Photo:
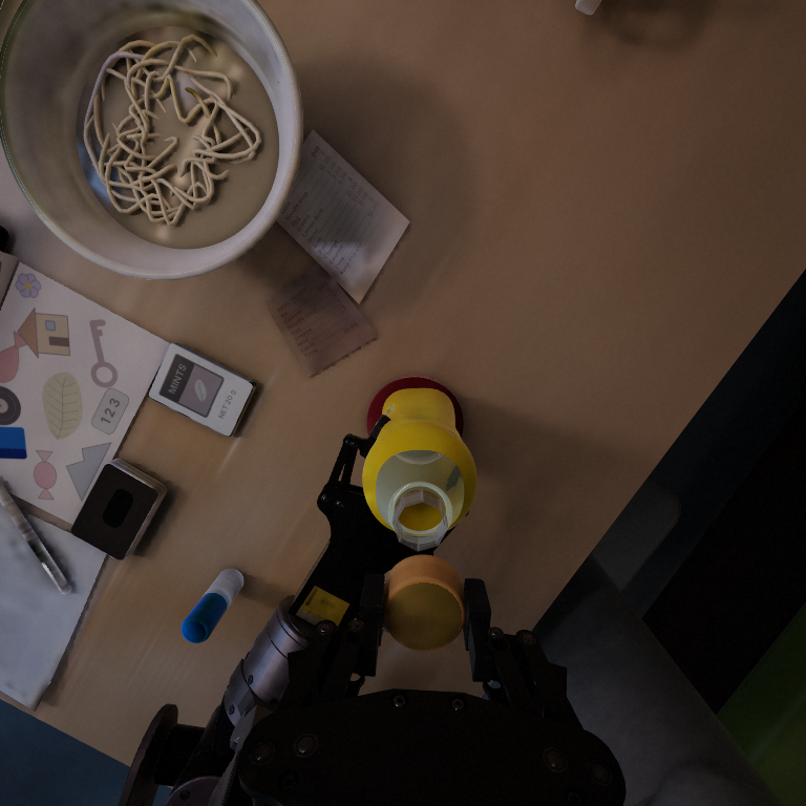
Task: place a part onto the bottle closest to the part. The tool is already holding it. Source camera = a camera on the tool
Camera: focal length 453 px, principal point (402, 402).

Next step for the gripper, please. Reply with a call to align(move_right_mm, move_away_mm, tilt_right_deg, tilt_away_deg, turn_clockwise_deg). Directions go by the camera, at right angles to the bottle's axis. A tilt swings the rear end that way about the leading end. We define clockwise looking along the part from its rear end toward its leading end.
align(-0.4, -12.7, 0, -1, 0)
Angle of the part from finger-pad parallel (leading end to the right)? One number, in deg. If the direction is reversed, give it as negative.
0
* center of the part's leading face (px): (423, 590)
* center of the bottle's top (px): (420, 525)
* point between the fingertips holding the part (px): (423, 600)
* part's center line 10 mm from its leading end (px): (424, 605)
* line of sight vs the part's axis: 33°
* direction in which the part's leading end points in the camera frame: [0.03, -0.19, 0.98]
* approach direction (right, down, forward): [0.03, -0.18, 0.98]
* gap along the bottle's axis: 31.4 mm
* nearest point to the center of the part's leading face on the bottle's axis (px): (421, 560)
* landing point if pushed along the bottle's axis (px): (422, 550)
